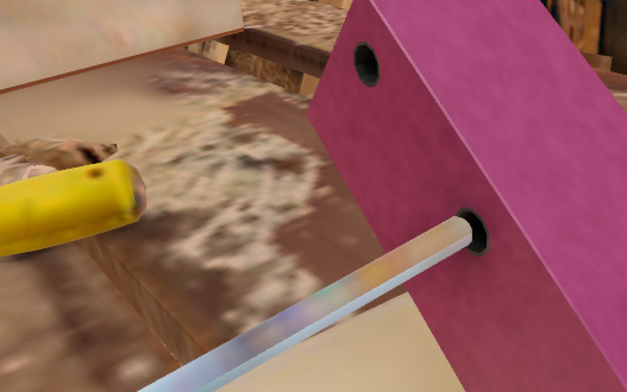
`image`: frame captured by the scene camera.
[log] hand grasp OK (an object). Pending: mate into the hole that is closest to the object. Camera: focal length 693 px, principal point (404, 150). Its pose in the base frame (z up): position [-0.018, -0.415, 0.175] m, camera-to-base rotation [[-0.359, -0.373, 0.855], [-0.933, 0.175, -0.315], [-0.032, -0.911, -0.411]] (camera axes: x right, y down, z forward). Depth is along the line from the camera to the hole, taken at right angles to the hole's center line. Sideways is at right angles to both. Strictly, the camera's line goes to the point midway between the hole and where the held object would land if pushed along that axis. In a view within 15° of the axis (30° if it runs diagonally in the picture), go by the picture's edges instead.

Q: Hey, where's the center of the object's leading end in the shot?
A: (467, 227)
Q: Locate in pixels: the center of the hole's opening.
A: (471, 231)
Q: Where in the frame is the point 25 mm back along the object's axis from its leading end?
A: (369, 282)
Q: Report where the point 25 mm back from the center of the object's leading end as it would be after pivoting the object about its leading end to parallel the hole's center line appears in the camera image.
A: (368, 271)
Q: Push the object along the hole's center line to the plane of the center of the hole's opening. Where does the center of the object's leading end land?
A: (471, 225)
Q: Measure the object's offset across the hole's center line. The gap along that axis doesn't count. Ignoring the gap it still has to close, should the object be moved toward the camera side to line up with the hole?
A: No
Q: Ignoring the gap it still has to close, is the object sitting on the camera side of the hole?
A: Yes
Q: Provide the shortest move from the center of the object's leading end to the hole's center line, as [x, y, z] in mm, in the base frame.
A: [0.0, 0.0, -1.6]
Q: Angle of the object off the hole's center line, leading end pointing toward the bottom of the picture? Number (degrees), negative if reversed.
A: -5
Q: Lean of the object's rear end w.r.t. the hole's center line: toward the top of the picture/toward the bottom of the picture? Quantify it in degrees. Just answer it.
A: 5° down
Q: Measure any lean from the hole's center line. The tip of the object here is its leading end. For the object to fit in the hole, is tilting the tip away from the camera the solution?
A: Yes
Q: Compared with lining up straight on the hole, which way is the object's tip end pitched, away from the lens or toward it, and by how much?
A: Toward the lens, 4°
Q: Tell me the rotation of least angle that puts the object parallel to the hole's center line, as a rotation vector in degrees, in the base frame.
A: [6, 2, 0]
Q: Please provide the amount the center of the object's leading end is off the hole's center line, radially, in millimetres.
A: 1.6
